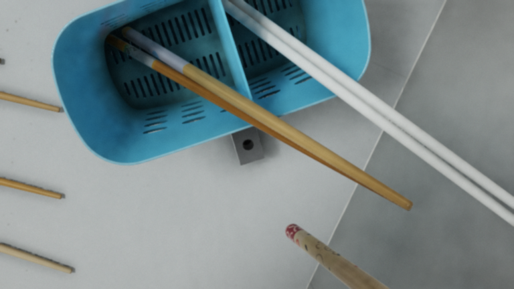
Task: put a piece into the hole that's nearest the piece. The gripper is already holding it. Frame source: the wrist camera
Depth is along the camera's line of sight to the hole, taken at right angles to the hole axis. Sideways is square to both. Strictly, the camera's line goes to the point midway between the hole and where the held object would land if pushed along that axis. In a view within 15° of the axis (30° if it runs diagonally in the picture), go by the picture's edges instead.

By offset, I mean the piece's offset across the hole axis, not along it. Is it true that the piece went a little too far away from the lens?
Yes
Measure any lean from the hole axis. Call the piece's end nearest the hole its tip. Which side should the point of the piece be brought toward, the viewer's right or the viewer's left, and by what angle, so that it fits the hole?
The viewer's right, 9°
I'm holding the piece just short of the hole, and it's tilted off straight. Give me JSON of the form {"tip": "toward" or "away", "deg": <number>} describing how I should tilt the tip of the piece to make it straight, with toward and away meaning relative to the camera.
{"tip": "toward", "deg": 8}
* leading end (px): (291, 230)
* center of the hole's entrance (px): (248, 144)
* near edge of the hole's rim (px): (245, 140)
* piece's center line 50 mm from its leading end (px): (328, 258)
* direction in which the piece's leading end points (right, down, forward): [-0.21, -0.05, 0.98]
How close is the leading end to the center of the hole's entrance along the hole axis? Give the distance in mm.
Unclear from this far: about 140 to 181 mm. A closer look would settle it.
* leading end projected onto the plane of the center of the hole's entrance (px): (251, 148)
